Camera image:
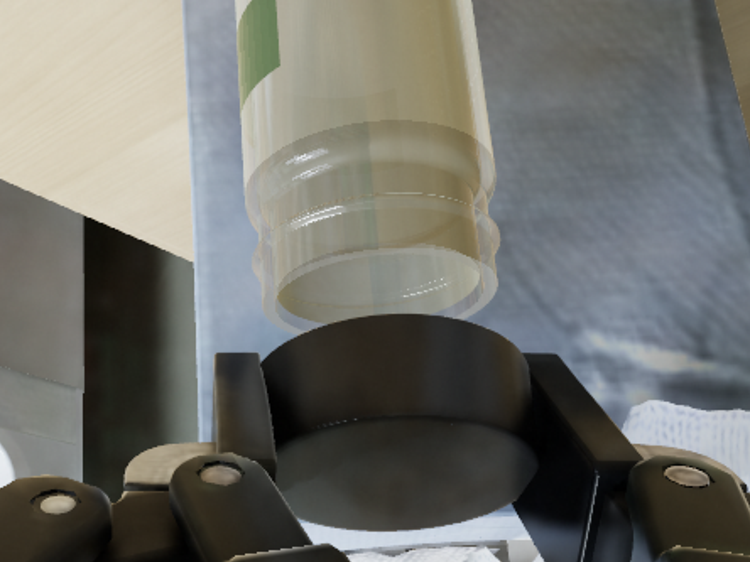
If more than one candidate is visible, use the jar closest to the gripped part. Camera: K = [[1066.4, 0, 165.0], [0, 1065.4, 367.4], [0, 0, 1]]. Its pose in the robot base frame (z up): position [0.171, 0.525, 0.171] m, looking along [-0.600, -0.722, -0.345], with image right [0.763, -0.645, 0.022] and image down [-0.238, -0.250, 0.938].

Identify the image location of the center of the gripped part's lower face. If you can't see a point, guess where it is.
(386, 386)

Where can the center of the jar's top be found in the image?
(377, 299)

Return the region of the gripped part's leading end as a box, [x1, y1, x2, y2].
[251, 312, 528, 446]

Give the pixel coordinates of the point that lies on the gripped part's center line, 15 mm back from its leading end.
(393, 476)

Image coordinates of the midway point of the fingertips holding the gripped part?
(376, 407)

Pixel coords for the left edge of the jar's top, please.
(262, 312)

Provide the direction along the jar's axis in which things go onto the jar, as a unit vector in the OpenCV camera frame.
[-0.02, -0.94, 0.34]

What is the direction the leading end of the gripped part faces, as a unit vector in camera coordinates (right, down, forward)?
[0.04, -0.86, 0.51]

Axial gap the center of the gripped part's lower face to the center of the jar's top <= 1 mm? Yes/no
no

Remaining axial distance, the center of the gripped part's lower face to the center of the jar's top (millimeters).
14.5 mm

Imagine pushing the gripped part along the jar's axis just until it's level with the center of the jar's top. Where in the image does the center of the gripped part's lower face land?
(378, 299)

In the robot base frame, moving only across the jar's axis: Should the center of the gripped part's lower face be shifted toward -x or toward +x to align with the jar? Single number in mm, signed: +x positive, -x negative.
-0.1

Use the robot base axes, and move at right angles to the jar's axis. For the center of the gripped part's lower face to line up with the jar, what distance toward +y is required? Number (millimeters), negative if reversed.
0.0

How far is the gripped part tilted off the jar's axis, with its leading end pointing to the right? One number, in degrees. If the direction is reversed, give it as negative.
1

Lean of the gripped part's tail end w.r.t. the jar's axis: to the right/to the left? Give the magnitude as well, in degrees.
left, 1 degree

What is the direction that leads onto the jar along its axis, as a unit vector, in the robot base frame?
[0.00, 0.00, -1.00]

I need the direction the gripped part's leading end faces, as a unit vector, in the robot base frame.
[-0.07, -0.17, -0.98]

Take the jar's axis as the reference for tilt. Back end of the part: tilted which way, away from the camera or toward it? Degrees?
Toward the camera, 11°

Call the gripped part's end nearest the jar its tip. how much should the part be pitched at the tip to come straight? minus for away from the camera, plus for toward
+11°

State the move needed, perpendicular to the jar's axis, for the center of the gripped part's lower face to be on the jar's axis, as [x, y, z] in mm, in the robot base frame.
[-0.1, 0.0, 0.0]
